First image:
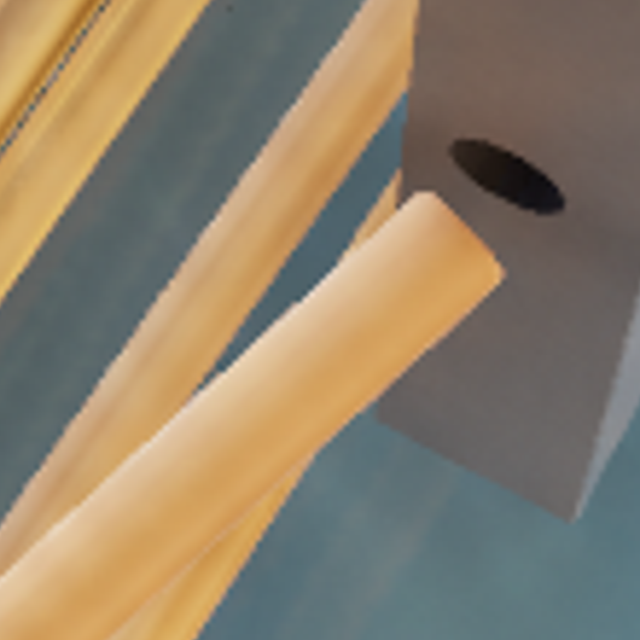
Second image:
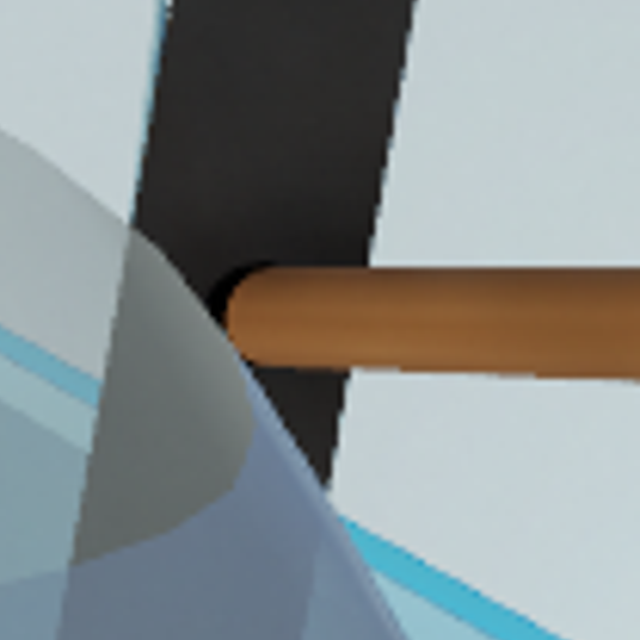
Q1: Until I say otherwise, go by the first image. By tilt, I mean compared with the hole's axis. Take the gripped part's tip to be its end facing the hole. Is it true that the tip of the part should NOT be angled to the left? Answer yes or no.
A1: no
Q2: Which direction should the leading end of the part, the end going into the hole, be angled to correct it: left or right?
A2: left
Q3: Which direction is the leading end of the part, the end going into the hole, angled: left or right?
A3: right
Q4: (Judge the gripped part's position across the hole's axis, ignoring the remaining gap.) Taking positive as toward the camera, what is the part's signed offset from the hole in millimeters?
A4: -1 mm
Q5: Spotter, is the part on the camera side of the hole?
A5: No
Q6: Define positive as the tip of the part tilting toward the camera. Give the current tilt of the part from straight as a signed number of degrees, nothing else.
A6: 14
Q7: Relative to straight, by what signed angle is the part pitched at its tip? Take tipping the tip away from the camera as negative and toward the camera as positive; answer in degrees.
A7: +14°
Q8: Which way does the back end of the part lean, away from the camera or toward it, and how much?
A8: Away from the camera, 14 degrees.
